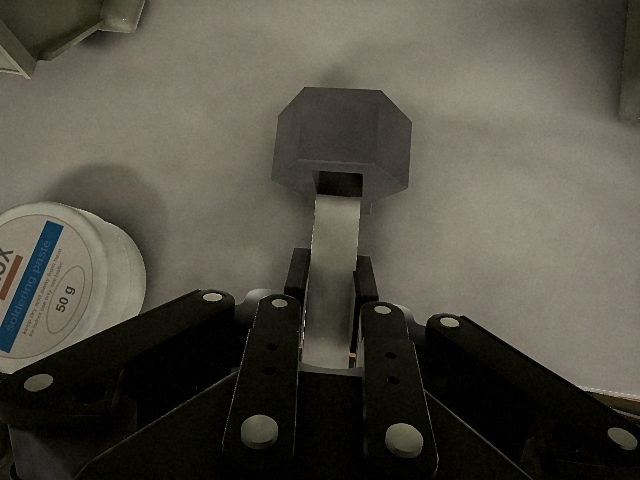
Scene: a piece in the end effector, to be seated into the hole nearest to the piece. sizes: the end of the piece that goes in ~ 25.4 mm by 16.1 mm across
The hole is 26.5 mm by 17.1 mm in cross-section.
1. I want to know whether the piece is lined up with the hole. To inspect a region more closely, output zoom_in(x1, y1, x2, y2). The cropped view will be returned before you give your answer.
zoom_in(150, 100, 500, 450)
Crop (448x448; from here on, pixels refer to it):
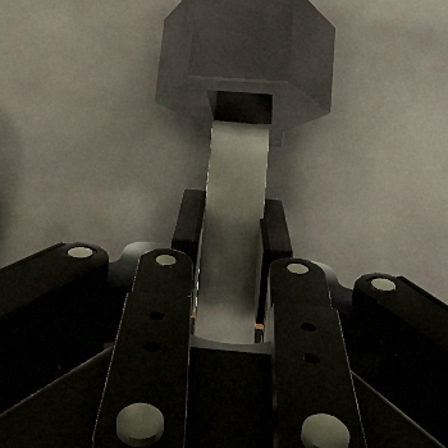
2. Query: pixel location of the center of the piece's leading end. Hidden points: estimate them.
[239, 130]
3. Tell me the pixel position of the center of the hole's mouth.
[241, 108]
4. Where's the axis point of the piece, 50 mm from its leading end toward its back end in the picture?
[224, 302]
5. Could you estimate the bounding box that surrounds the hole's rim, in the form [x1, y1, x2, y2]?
[205, 89, 272, 124]
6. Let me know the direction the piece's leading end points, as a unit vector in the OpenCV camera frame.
[0.09, -0.98, 0.18]
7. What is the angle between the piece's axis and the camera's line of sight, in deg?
75°
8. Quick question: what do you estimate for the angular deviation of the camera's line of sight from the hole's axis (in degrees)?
72°
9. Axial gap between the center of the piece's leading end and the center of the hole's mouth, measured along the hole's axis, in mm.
2.6 mm
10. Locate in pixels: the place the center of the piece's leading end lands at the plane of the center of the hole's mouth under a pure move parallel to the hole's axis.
[239, 122]
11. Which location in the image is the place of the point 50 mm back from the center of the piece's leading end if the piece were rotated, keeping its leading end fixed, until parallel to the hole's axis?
[223, 302]
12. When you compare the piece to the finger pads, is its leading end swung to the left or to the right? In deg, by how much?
0°
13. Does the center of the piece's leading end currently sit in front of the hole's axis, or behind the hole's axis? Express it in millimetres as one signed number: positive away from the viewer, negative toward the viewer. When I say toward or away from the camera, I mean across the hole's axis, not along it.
13.1
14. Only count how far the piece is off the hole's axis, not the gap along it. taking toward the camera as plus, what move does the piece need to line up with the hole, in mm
+13.1 mm
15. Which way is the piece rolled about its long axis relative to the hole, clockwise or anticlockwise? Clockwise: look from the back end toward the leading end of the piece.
clockwise
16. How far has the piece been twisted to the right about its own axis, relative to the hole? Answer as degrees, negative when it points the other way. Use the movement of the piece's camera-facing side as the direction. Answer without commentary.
6
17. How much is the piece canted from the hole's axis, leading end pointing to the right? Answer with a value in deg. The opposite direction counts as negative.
0
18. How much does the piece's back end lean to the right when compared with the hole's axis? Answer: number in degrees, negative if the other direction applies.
0
